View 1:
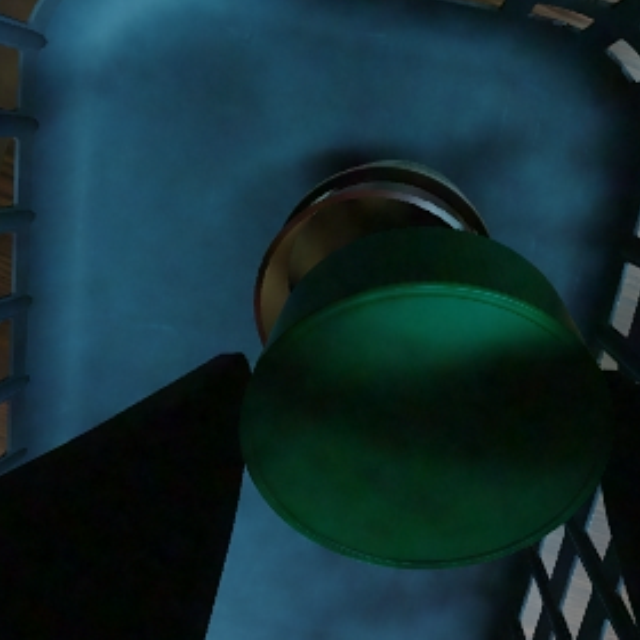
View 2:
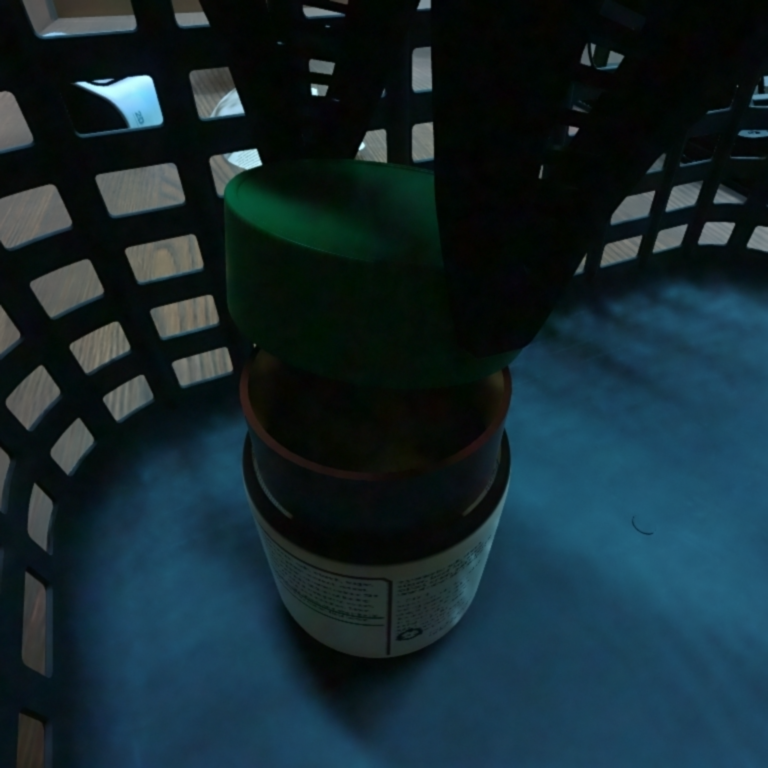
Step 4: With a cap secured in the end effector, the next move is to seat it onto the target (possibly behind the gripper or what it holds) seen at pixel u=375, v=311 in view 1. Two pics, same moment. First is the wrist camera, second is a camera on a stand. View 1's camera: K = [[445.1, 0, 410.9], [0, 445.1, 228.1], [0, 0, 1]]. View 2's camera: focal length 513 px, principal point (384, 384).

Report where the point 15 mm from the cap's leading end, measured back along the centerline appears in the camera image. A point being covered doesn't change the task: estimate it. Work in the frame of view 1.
(425, 415)
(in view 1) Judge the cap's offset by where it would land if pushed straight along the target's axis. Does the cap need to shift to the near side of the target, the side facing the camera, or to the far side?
near
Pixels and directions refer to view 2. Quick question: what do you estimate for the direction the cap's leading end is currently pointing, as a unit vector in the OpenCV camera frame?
[-0.13, 0.80, 0.58]
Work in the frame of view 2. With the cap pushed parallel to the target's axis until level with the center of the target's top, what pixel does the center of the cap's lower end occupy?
(380, 329)
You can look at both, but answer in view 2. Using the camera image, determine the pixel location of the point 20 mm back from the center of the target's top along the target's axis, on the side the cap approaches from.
(375, 293)
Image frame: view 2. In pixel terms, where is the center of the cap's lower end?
(380, 301)
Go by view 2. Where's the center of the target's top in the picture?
(376, 370)
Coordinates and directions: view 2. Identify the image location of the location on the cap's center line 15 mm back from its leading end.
(388, 238)
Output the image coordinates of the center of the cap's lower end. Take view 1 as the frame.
(423, 365)
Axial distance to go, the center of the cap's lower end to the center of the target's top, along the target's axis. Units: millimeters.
8.0 mm
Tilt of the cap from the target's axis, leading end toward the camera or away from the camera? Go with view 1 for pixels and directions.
toward
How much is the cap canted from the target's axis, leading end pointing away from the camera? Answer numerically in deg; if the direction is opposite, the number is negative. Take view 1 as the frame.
-10
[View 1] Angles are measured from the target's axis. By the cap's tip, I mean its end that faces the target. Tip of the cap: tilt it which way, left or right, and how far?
3° to the right
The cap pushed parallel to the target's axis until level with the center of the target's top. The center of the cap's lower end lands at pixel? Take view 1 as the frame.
(423, 349)
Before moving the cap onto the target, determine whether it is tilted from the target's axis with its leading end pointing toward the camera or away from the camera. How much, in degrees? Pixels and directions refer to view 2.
7° toward
